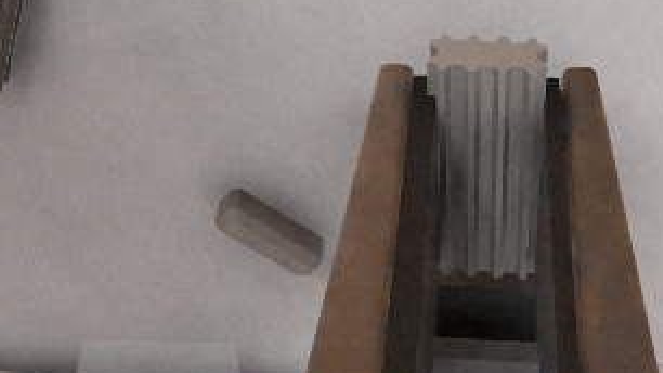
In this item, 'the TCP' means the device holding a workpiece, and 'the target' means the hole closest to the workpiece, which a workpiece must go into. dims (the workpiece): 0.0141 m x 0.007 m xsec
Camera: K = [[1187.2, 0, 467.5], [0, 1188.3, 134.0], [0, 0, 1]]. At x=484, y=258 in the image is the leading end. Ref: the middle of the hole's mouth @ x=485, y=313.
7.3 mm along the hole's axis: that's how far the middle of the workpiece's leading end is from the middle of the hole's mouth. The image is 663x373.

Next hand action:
Swing the workpiece's back end 4° further from the camera, pivoting on its leading end. Move the workpiece 3.4 mm nearer to the camera. Then push it straight in.
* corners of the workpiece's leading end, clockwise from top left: x=436, y=237, x=536, y=242, x=534, y=280, x=431, y=274
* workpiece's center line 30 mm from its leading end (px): x=487, y=92
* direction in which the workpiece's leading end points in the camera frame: [0.00, 0.74, 0.67]
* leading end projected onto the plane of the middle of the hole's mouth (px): x=484, y=295
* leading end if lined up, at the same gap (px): x=485, y=275
